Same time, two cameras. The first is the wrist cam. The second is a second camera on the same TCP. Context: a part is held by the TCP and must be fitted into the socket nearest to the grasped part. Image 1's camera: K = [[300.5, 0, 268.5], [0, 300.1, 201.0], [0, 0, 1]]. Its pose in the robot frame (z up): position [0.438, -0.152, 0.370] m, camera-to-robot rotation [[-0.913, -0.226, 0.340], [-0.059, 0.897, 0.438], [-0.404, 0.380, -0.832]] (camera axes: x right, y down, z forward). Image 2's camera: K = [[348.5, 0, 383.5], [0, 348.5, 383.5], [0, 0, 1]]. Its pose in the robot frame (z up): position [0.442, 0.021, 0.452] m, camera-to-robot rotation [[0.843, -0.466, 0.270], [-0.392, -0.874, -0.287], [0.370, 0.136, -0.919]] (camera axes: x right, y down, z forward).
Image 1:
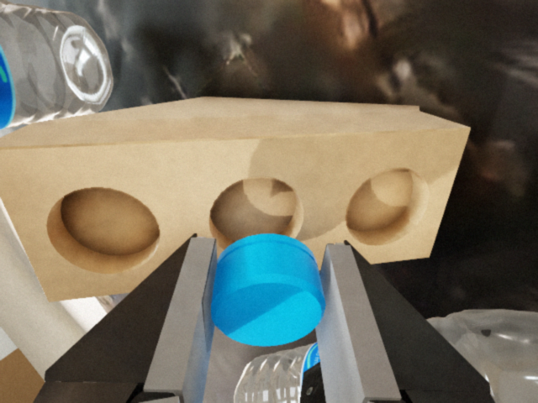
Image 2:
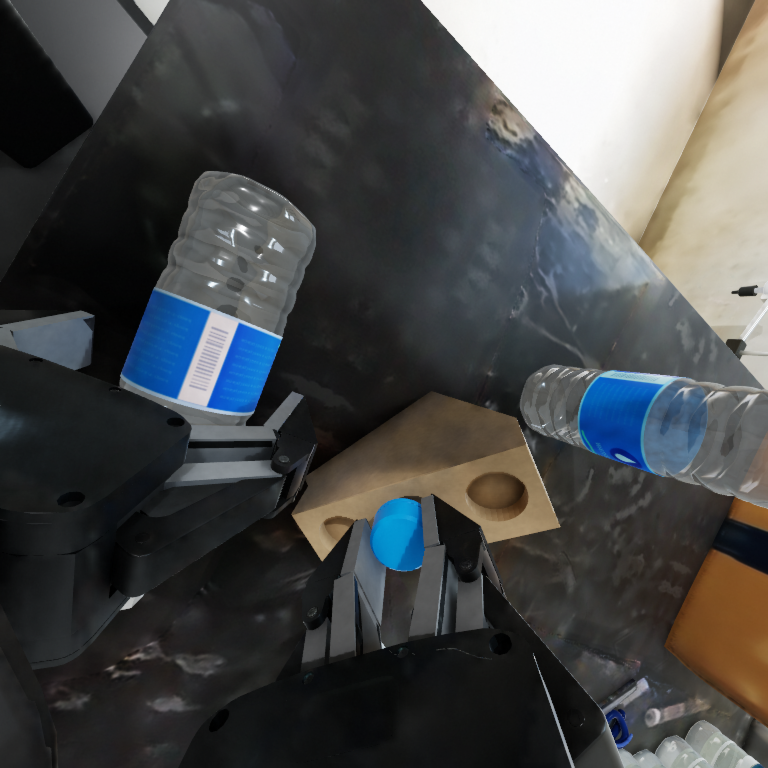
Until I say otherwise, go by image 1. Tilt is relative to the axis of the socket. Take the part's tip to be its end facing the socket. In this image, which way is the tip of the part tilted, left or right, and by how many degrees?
Right, 9 degrees
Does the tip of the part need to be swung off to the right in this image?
No.
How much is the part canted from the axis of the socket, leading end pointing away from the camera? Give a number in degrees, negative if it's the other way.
-6
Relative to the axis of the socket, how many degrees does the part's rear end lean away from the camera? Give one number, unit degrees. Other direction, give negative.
+6
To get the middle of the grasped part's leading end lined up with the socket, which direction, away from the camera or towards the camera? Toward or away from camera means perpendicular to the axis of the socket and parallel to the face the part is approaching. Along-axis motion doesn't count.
towards
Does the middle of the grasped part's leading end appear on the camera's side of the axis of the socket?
no
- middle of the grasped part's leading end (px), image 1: (266, 270)
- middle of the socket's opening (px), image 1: (257, 220)
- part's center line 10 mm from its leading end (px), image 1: (267, 299)
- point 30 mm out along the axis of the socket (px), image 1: (276, 286)
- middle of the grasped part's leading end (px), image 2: (403, 525)
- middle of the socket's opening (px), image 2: (414, 518)
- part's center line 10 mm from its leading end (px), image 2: (402, 537)
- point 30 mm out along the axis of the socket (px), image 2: (408, 564)
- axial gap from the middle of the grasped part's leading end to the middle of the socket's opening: 14 mm
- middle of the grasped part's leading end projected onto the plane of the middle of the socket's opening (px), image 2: (406, 506)
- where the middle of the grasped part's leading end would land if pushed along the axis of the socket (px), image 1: (259, 243)
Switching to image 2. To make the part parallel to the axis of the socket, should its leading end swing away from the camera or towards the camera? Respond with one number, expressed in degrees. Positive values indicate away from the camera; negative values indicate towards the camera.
-10
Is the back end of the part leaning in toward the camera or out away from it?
toward
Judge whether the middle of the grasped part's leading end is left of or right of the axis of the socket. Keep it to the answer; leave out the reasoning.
left
